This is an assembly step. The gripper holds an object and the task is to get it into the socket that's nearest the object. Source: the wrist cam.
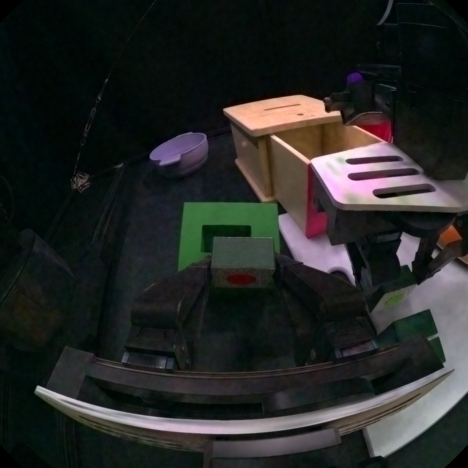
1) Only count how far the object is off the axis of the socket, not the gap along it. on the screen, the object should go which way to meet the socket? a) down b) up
b
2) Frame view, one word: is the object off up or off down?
down
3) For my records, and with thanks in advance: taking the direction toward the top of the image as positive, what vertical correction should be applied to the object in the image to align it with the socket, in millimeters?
+27.5 mm
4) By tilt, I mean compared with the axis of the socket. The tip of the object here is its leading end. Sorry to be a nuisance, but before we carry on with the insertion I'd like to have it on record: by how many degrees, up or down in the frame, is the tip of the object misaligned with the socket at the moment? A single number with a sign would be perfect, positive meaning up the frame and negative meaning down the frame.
-12°
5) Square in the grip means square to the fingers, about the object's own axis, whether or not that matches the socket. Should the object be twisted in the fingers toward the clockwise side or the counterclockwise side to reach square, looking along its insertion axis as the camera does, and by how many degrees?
the counterclockwise side, 2 degrees
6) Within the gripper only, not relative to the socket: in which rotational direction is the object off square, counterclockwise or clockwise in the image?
Clockwise
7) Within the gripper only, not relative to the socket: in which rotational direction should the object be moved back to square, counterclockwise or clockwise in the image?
Counterclockwise
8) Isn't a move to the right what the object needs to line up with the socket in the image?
No
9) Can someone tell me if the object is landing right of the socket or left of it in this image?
It's landing right of it.
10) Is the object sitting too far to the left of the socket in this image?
No
